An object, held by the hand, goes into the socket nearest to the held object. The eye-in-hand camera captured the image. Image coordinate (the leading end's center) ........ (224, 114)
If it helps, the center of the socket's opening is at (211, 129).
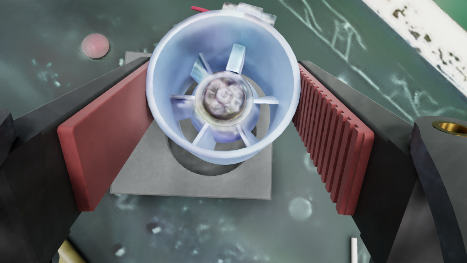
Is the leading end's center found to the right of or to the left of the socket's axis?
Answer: Right

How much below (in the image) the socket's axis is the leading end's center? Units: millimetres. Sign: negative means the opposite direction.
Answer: -3.9

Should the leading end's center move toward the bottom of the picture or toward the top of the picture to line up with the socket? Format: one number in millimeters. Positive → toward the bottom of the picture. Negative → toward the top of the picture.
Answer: 3.9

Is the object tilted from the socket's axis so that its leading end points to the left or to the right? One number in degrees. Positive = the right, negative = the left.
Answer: 5

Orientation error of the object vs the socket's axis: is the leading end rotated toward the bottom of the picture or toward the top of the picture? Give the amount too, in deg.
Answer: 1° down

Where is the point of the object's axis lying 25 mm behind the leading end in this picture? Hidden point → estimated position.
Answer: (224, 102)

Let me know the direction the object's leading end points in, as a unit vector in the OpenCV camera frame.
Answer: [-0.02, 0.17, 0.99]

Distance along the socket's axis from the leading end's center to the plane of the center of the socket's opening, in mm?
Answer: Hard to tell from nearly end-on: roughly 18 to 37 mm. A side view would help.

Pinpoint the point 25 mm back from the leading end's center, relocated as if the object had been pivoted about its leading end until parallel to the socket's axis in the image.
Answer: (229, 103)

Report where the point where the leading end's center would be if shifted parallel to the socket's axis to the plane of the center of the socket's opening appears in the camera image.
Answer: (221, 123)
